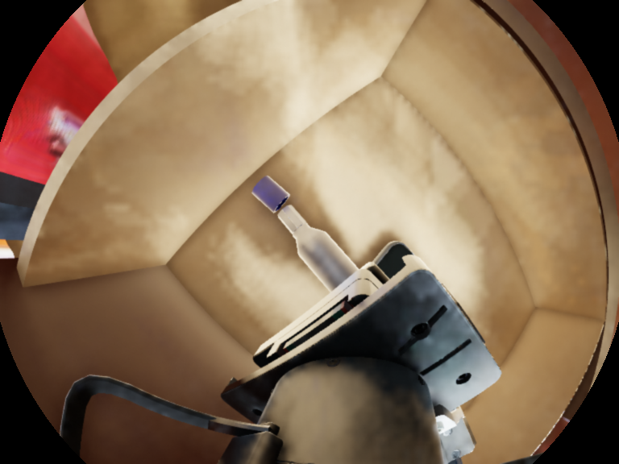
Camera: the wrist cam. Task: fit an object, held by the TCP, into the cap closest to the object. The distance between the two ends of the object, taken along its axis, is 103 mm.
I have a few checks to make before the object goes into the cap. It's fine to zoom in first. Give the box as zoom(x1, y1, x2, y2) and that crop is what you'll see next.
zoom(240, 170, 340, 270)
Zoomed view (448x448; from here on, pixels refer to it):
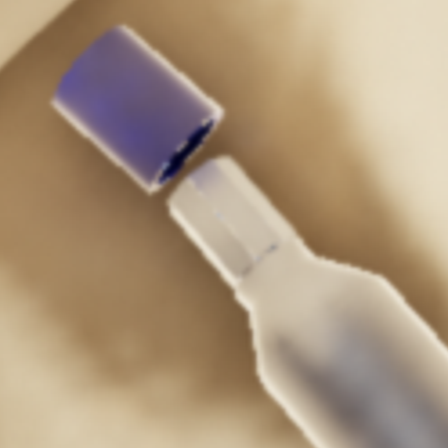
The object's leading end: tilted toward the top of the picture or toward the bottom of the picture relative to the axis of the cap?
Up
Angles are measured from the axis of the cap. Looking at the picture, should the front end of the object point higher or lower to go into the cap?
lower
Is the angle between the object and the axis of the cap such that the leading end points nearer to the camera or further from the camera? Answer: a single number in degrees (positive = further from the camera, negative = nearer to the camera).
15
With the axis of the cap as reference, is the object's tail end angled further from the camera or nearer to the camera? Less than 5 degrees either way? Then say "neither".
Nearer
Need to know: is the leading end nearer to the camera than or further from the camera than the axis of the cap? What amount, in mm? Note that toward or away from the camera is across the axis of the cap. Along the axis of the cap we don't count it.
Unclear from this view: probably between 5.0 mm nearer and 14.0 mm further. I'd look again from closer, or from another side.
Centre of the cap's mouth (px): (186, 151)
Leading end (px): (199, 184)
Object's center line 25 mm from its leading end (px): (293, 293)
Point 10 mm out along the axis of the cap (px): (231, 191)
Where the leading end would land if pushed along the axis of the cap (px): (178, 166)
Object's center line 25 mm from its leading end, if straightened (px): (310, 282)
